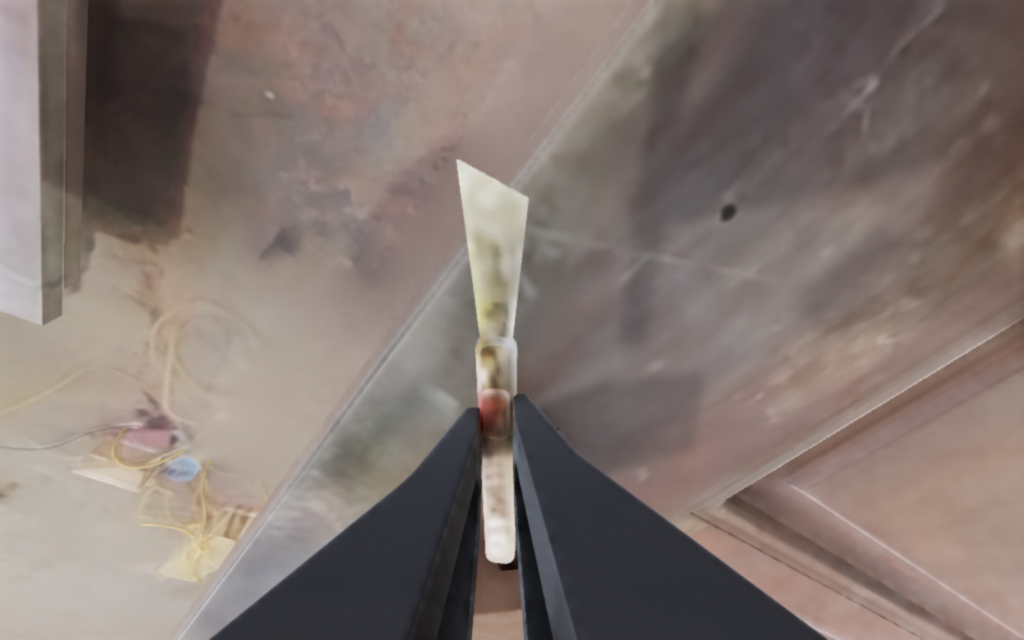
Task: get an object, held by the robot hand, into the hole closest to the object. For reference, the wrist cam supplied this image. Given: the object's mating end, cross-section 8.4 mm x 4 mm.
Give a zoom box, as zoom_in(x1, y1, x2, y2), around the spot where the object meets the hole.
zoom_in(400, 420, 620, 640)
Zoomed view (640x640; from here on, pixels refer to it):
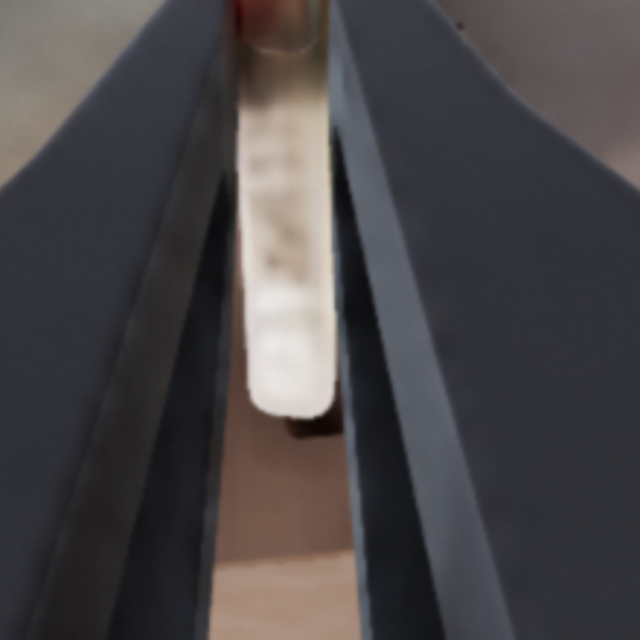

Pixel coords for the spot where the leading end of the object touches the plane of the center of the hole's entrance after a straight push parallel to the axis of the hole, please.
[318, 496]

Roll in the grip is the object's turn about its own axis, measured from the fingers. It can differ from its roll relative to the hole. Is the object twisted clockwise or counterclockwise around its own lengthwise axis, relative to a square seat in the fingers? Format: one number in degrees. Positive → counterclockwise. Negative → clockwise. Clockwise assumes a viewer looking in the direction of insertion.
-7.5

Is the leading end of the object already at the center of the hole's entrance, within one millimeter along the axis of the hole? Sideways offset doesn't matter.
no

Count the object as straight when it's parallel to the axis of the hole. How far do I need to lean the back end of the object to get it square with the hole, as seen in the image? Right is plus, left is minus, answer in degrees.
-8.1°

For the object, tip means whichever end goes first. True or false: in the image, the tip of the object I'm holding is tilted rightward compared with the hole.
False

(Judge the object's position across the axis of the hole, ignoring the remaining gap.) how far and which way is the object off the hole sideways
3.5 mm left

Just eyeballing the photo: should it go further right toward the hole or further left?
It should go further right.

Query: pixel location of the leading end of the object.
[292, 401]

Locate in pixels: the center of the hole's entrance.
[328, 409]

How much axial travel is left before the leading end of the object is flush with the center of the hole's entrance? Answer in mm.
19.3 mm

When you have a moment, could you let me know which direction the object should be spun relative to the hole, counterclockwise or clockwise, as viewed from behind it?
Counterclockwise

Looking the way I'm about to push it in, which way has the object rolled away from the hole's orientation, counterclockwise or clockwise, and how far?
Clockwise, 7.7°.

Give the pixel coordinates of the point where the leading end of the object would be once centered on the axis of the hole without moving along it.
[305, 313]

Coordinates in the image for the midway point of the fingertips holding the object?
[281, 8]

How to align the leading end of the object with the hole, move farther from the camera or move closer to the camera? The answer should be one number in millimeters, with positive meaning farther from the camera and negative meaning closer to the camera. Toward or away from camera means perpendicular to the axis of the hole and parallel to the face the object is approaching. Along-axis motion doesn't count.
8.4

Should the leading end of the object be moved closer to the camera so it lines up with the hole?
no

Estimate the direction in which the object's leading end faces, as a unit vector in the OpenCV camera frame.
[0.00, 0.88, 0.48]

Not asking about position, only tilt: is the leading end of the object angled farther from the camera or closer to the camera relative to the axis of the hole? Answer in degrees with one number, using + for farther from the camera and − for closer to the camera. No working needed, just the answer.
-0.8
